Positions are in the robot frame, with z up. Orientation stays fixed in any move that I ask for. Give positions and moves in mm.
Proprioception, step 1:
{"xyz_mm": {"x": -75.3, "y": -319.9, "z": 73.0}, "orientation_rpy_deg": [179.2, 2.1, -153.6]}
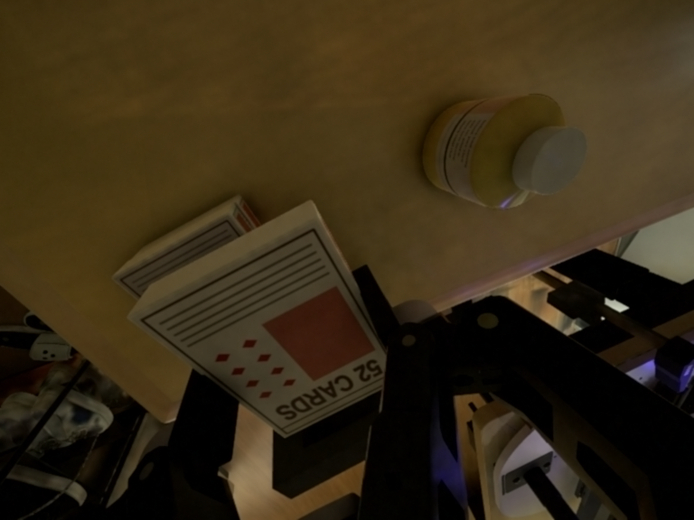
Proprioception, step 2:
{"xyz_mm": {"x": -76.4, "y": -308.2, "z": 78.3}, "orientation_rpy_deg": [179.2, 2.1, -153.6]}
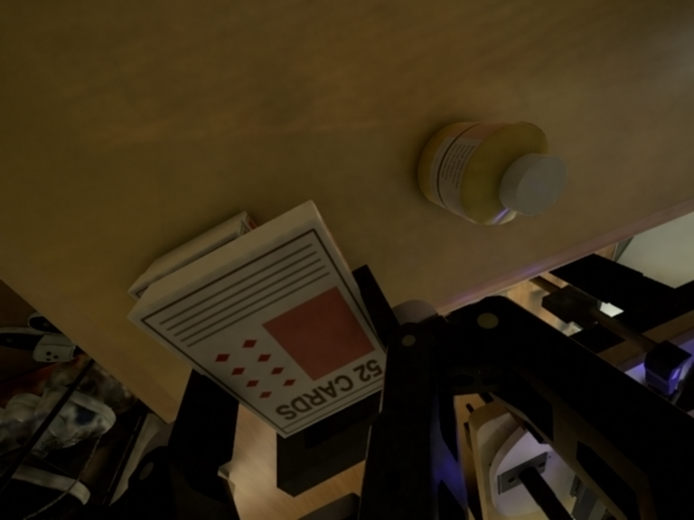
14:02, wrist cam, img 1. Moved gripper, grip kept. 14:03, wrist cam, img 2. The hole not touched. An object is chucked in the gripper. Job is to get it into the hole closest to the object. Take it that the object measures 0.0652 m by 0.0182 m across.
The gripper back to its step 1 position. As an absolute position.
{"x": -75.3, "y": -319.9, "z": 73.0}
